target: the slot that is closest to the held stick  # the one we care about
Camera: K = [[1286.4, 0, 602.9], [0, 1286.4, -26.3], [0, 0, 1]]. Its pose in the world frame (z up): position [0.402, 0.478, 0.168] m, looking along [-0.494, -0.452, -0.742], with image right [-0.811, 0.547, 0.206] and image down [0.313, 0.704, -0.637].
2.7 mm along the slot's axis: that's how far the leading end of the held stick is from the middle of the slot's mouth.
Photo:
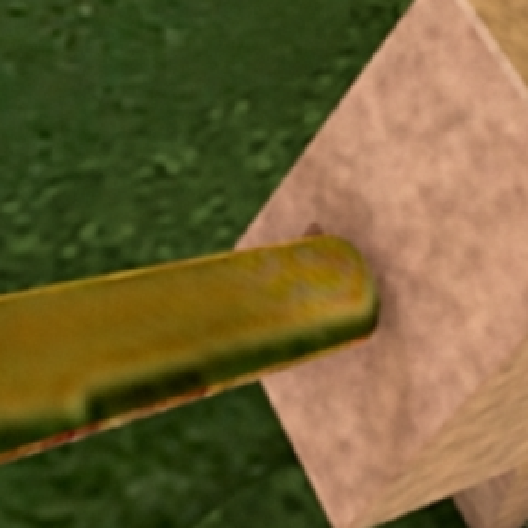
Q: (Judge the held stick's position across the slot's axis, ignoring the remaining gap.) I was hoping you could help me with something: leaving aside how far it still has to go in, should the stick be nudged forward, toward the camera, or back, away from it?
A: back
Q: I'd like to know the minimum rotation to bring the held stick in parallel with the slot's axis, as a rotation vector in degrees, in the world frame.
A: [4, 11, -7]
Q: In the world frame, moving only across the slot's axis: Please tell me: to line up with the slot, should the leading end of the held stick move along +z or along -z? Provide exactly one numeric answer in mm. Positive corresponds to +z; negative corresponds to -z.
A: -6
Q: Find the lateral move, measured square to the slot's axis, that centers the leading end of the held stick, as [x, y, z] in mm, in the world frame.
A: [3.1, -4.9, -5.8]
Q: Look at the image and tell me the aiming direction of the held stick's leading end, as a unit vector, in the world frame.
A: [-0.77, -0.13, -0.62]
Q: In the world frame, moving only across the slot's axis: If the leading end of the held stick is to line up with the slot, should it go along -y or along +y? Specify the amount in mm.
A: -y, 5 mm
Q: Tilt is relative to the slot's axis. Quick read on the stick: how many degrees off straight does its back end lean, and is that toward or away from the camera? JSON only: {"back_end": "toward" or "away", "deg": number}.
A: {"back_end": "toward", "deg": 13}
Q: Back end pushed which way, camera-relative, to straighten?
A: Away from the camera.
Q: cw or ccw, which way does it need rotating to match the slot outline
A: ccw
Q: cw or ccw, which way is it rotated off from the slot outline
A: cw
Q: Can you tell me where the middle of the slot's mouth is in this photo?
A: (333, 278)
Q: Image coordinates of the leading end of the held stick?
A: (369, 282)
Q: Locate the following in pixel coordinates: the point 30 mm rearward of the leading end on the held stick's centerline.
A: (106, 350)
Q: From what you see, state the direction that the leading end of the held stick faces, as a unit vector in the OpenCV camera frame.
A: [0.42, 0.06, 0.90]
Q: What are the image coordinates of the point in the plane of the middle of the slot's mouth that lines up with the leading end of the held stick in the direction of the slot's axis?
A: (392, 277)
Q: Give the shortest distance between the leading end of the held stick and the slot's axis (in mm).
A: 8 mm
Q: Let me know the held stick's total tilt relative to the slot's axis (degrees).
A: 14°
